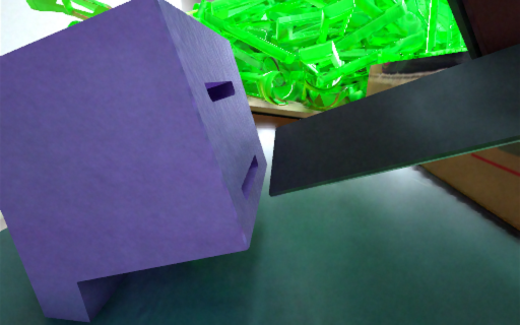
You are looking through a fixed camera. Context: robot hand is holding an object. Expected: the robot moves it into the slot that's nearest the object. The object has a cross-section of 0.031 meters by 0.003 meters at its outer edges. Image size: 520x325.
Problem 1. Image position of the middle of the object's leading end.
(274, 159)
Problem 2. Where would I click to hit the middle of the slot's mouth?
(251, 174)
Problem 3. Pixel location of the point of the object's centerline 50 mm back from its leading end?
(454, 106)
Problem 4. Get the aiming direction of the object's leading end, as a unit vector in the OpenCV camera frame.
[-0.88, 0.26, 0.39]
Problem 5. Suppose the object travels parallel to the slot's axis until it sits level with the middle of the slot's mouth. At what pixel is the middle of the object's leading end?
(247, 166)
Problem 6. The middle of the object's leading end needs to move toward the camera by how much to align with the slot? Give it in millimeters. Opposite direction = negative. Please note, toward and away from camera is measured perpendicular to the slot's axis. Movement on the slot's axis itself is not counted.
-3
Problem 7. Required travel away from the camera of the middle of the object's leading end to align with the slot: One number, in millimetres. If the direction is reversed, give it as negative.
3
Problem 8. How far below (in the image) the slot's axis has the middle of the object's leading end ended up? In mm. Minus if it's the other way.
-3
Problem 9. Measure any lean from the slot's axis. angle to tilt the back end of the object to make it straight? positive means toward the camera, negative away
-12.5°
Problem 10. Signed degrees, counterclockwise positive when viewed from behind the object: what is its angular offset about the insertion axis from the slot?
+23.5
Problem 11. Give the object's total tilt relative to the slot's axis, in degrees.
12.6 degrees
